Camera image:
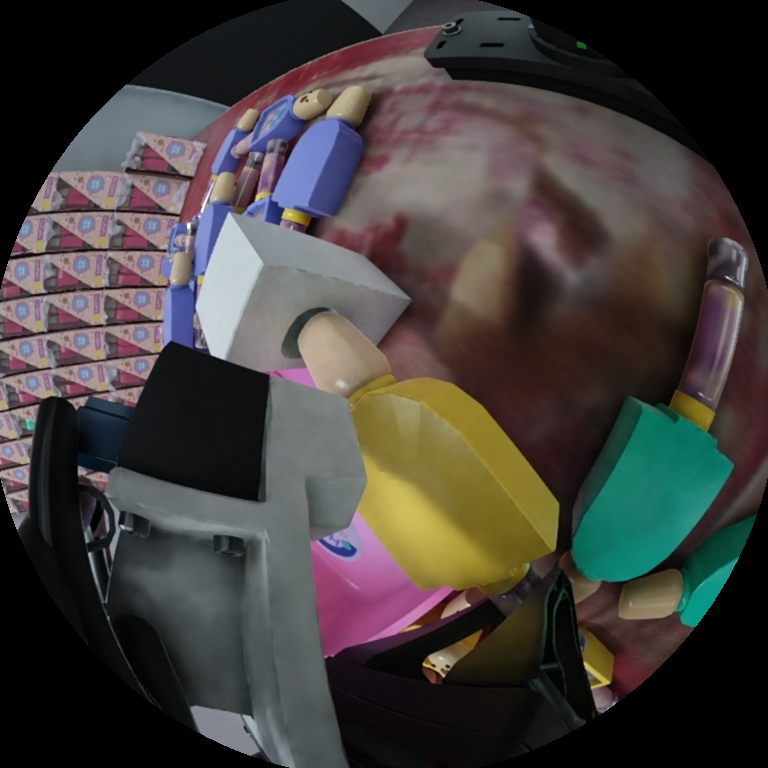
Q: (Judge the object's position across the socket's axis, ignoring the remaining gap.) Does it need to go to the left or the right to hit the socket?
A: left

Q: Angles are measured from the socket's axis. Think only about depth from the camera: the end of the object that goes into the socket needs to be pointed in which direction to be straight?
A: Away from the camera

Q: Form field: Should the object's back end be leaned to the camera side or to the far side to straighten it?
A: The back end should be leaned 4° to the camera side.

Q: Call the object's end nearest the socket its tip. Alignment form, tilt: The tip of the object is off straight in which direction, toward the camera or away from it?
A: The tip is off straight by 4° toward the camera.

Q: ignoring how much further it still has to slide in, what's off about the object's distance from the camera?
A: it's too close

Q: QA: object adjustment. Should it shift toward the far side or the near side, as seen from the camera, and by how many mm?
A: Far side, 2.3 mm

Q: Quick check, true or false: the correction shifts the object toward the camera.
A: False
